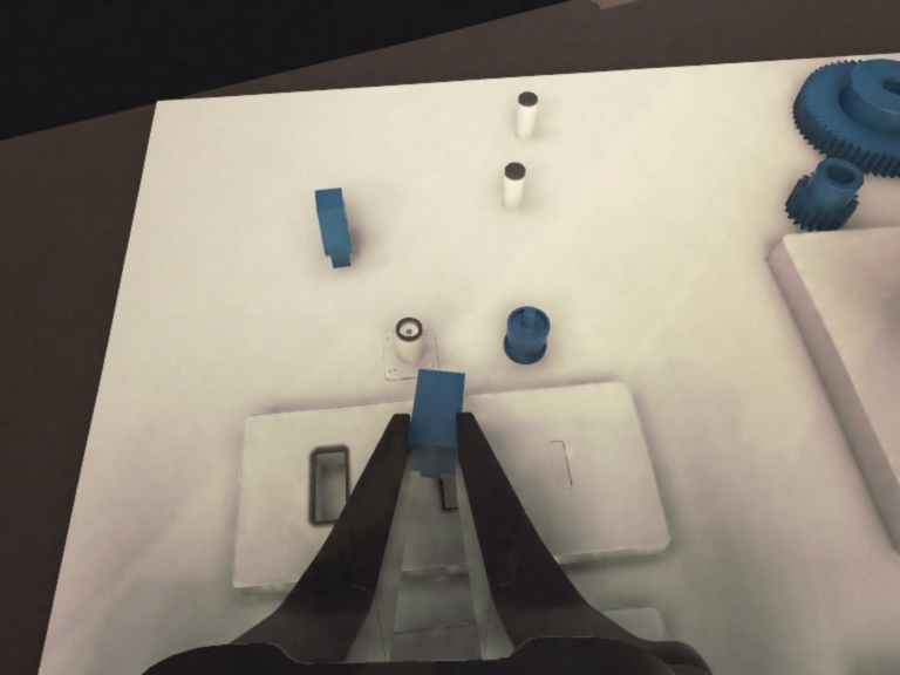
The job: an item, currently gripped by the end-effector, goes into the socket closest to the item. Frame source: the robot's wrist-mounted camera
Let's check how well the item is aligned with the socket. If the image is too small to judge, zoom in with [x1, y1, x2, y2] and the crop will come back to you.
[360, 380, 540, 560]
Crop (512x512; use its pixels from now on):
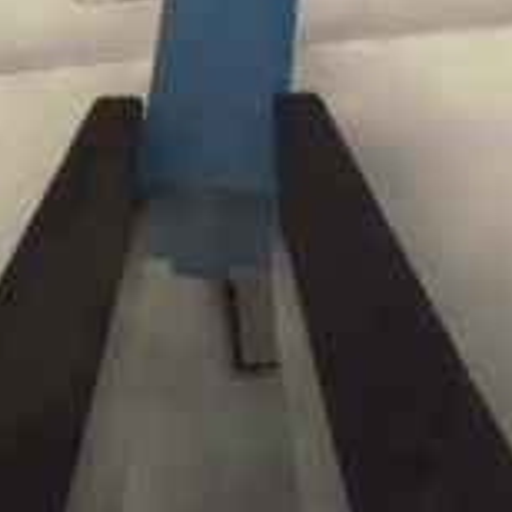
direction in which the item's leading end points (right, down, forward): [-0.01, 0.55, 0.83]

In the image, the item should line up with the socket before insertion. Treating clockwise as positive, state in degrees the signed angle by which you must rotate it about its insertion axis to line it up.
-12°

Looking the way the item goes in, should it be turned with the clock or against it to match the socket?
Against it
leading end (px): [221, 200]
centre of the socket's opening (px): [289, 261]
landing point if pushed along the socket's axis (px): [222, 217]

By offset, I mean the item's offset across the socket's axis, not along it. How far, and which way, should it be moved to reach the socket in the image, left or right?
6.7 mm right
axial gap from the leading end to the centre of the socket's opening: 0.0043 m

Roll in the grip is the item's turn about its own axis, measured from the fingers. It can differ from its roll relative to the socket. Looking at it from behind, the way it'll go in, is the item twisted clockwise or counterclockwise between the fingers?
clockwise

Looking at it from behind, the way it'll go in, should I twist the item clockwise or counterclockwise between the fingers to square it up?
counterclockwise

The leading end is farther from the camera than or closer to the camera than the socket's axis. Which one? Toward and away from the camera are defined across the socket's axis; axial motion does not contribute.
farther

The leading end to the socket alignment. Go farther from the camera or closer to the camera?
closer
